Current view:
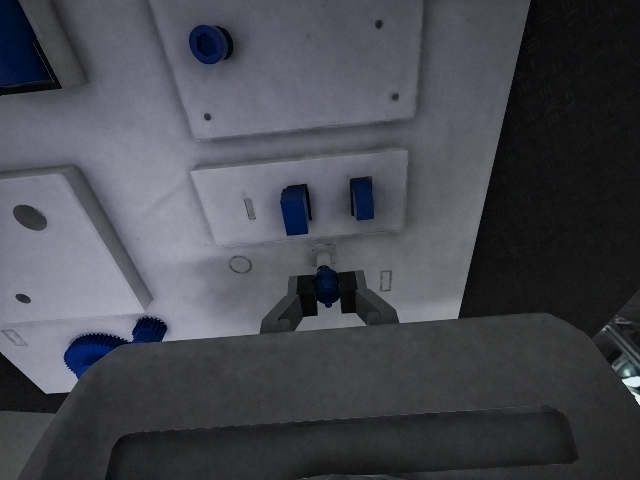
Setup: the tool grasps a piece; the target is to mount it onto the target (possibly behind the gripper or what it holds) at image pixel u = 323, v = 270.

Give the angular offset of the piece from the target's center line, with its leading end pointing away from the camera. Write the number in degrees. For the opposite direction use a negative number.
-1
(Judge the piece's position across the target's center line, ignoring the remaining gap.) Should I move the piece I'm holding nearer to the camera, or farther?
I should move it farther.
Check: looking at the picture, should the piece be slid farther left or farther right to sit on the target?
Farther left
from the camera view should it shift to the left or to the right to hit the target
to the left
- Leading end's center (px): (326, 277)
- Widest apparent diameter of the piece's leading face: 25 px
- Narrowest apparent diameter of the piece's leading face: 18 px
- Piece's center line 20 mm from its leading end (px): (328, 303)
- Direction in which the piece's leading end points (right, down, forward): [-0.02, -0.58, 0.81]
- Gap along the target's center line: 11 mm
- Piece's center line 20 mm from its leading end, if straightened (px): (327, 302)
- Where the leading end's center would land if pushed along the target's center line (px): (326, 265)
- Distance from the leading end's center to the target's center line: 5 mm
